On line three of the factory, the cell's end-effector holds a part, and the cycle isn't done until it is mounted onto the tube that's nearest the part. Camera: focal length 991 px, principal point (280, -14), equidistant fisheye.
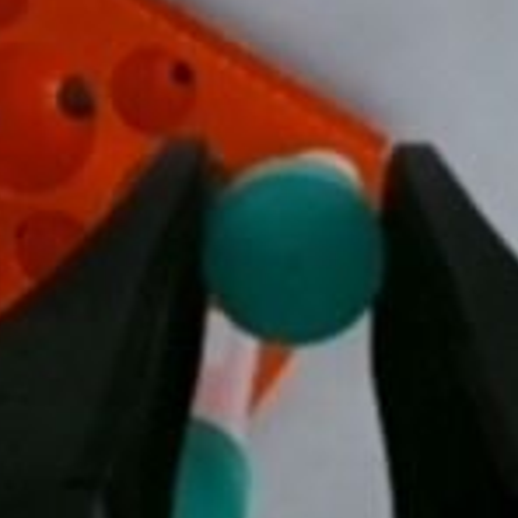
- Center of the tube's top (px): (323, 291)
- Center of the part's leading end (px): (293, 242)
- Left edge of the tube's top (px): (253, 293)
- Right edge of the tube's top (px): (392, 289)
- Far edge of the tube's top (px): (324, 356)
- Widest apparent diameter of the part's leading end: 176 px
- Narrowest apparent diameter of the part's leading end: 168 px
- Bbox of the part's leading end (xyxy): [206, 156, 381, 325]
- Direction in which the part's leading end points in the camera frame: [0.01, 0.04, 1.00]
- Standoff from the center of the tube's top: 0 mm
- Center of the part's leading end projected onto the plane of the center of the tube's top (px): (293, 242)
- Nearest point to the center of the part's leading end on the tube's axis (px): (323, 292)
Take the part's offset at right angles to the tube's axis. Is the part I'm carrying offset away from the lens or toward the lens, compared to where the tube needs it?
It's offset toward the lens.
